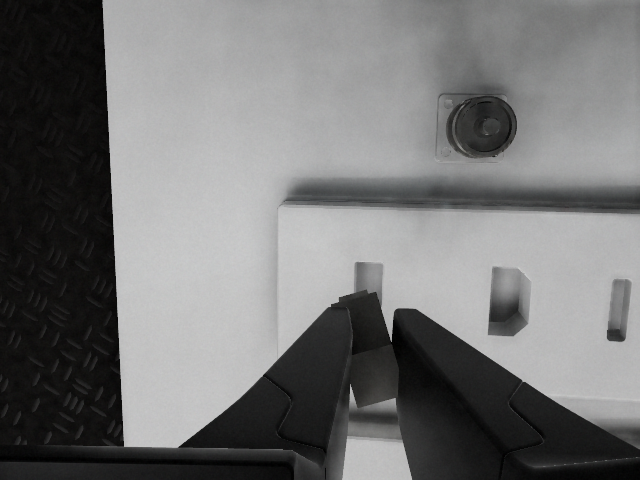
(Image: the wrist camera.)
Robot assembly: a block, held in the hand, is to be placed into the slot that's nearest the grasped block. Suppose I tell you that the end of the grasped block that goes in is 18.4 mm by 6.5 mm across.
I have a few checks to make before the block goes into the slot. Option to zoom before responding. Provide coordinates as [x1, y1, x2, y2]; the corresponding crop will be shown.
[260, 220, 460, 420]
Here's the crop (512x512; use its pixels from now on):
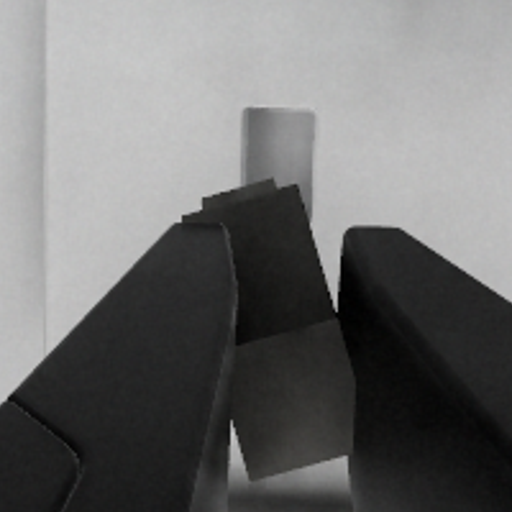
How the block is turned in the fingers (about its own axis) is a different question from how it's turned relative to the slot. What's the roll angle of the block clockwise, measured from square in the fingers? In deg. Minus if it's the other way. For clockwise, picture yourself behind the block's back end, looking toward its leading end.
-17
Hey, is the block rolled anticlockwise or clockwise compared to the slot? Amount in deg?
anticlockwise, 17 deg
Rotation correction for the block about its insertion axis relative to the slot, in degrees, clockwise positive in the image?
+17
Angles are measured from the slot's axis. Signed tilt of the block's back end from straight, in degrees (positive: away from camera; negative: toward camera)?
-2°
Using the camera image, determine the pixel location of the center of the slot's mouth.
(276, 198)
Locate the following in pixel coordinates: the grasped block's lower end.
(266, 288)
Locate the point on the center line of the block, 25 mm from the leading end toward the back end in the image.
(292, 396)
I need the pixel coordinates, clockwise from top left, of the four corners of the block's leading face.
(200, 198), (274, 177), (331, 376), (258, 396)
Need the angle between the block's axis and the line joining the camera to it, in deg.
18 deg
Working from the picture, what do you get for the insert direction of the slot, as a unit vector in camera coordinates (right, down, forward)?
[0.11, -0.17, 0.98]
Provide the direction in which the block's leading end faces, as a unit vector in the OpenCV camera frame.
[0.00, -0.14, 0.99]
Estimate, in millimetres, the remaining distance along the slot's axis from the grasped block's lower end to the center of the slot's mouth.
28.5 mm
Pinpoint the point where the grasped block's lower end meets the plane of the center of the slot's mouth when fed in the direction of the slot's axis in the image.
(277, 199)
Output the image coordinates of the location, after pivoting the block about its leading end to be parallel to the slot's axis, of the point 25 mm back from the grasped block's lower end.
(252, 406)
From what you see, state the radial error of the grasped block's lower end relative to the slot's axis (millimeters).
0.2 mm
